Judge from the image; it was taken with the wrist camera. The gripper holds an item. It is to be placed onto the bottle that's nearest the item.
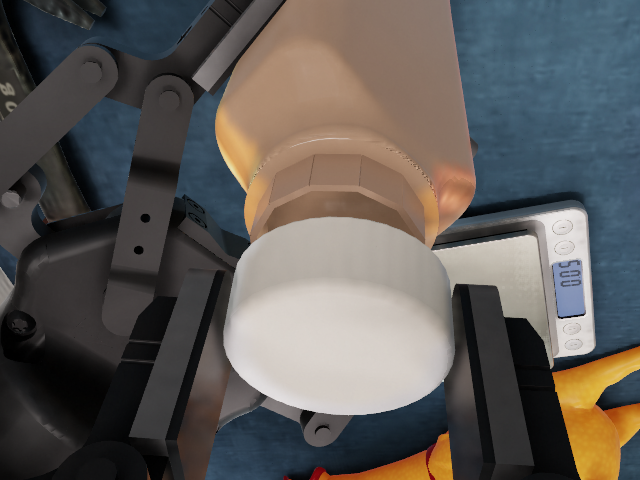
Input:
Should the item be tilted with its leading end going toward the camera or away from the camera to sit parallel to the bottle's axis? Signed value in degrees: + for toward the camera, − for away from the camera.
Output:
-7

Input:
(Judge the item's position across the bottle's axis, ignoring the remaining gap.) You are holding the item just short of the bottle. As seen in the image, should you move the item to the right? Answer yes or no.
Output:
No

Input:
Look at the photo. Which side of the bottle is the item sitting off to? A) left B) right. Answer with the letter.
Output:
B

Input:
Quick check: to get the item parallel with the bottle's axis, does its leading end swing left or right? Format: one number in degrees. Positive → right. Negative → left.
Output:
1

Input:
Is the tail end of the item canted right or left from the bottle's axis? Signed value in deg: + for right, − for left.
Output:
1

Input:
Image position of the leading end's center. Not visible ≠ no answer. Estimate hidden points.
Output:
(342, 291)

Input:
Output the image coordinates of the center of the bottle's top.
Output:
(337, 255)

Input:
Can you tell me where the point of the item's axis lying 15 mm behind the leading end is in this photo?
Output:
(337, 359)

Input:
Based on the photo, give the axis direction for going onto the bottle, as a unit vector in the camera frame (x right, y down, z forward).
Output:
[0.09, -0.65, 0.76]

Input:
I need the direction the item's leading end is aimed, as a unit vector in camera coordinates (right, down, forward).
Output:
[0.08, -0.74, 0.67]

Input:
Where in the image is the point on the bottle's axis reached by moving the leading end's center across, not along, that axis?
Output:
(333, 289)

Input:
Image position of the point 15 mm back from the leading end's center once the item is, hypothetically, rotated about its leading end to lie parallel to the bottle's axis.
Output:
(336, 352)

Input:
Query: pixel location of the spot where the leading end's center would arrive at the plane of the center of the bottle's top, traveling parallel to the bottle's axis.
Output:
(345, 256)
